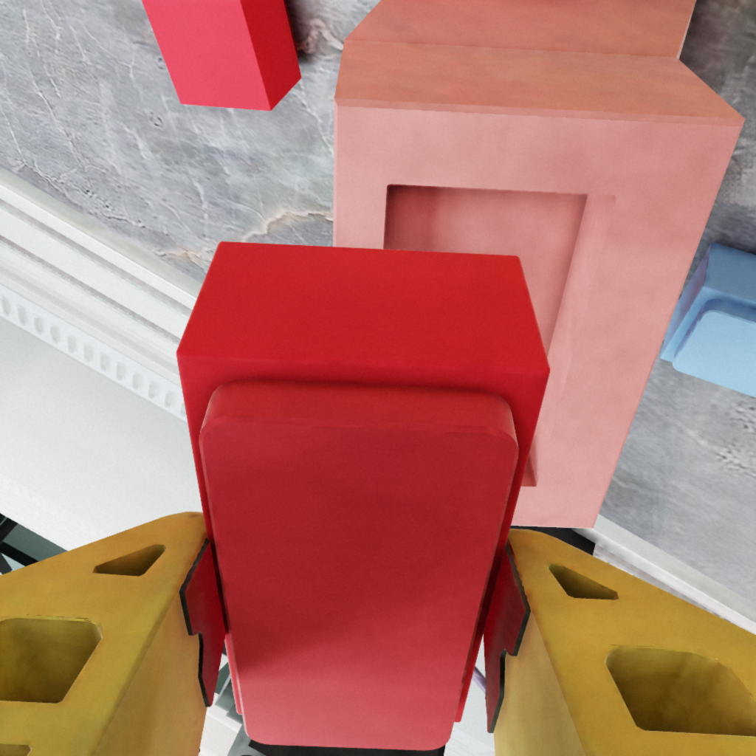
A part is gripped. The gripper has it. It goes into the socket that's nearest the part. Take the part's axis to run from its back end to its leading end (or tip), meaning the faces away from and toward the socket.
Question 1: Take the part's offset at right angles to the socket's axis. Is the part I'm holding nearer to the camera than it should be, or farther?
It's nearer than it should be.

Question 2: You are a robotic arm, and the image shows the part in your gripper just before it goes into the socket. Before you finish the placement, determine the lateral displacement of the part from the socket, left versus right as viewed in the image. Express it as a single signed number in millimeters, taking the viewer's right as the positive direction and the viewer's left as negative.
-19 mm

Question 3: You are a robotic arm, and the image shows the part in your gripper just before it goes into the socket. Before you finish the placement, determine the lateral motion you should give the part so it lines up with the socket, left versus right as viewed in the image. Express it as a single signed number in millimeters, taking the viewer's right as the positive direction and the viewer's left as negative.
+19 mm
